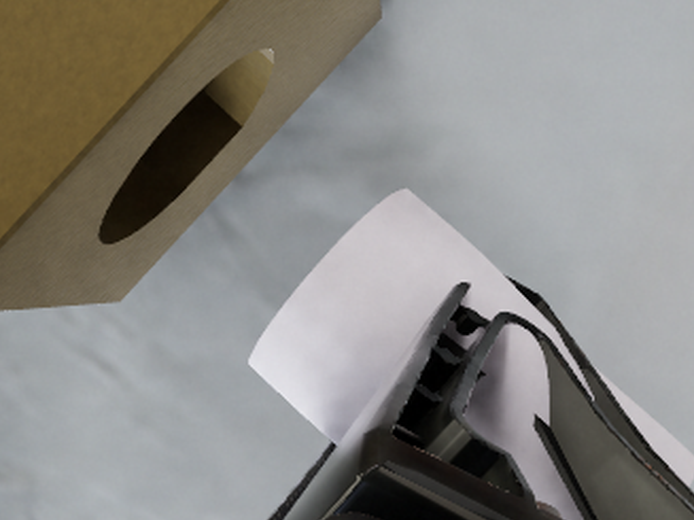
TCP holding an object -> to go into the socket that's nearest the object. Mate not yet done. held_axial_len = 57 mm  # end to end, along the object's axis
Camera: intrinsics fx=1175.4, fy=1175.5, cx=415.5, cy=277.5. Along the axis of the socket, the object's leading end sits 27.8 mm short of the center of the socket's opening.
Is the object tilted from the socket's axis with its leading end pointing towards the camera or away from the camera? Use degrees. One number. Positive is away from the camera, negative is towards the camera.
5
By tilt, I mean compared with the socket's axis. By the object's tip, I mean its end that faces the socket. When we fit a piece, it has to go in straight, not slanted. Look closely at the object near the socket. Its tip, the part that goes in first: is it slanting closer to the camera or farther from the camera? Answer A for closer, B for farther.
B
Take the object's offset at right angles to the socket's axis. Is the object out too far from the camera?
Yes
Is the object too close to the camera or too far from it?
Too far
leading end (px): (329, 278)
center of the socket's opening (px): (188, 149)
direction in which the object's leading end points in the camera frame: [-0.74, -0.67, 0.08]
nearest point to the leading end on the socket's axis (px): (328, 277)
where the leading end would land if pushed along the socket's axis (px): (192, 151)
